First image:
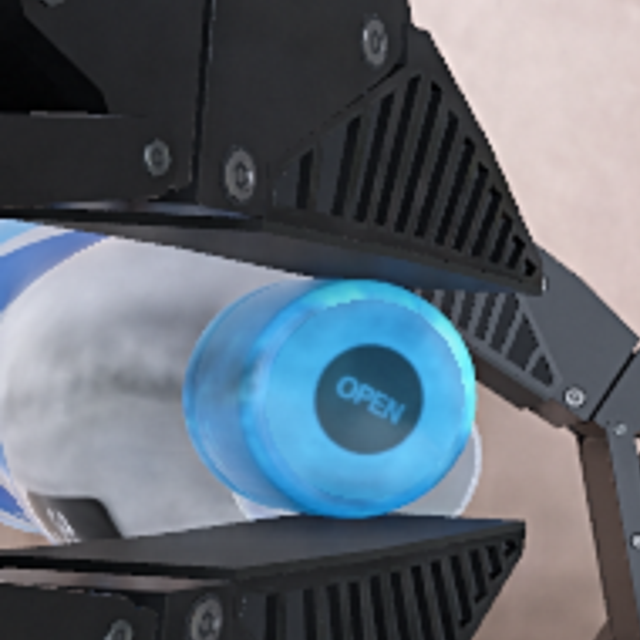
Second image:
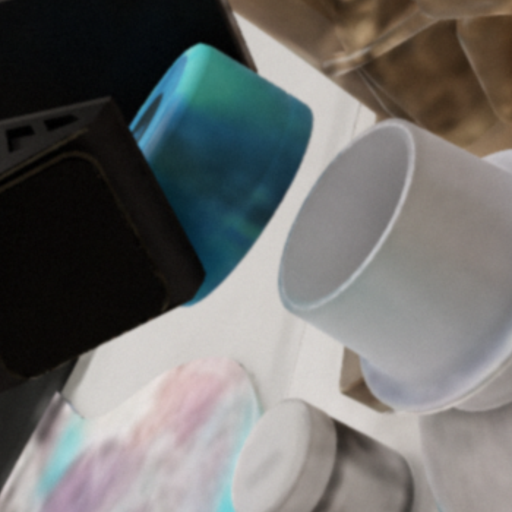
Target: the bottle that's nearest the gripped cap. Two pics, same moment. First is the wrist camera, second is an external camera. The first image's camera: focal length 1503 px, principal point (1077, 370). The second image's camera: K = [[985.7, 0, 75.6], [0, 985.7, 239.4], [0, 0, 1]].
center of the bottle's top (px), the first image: (402, 466)
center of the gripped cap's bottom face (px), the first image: (306, 394)
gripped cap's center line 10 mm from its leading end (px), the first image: (343, 397)
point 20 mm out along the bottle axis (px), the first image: (479, 490)
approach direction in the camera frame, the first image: [-0.79, -0.13, 0.59]
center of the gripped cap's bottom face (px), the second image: (242, 207)
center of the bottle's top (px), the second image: (343, 215)
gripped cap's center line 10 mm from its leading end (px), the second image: (178, 167)
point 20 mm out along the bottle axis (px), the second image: (192, 131)
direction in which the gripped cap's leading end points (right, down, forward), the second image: [0.85, 0.52, 0.11]
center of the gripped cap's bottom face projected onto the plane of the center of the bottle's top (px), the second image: (269, 222)
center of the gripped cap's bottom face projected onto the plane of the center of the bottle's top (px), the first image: (291, 390)
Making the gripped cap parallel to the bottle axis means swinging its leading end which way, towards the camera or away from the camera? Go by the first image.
towards
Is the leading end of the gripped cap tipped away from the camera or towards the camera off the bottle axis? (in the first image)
away
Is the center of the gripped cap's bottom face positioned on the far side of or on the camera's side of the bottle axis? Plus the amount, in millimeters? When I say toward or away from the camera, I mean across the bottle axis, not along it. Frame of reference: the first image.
19.1 mm to the camera's side
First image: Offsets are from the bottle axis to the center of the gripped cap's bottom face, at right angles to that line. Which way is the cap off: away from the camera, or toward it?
toward
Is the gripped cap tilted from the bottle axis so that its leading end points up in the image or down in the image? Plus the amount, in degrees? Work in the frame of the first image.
5° down
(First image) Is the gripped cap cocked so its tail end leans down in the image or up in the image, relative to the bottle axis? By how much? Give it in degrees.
5° up
